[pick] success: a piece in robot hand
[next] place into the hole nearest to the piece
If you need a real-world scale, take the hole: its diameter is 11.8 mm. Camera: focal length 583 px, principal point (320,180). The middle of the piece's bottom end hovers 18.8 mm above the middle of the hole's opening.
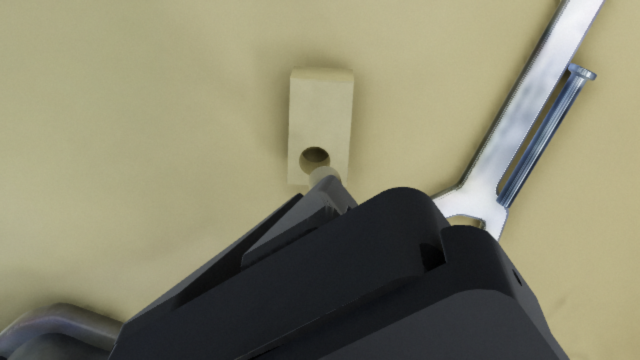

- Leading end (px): (324,180)
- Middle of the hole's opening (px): (314,161)
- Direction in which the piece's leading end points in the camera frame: [-0.08, -0.44, 0.89]
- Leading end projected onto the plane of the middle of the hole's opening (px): (325,161)
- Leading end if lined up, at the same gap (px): (313,180)
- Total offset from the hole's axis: 3.9 mm
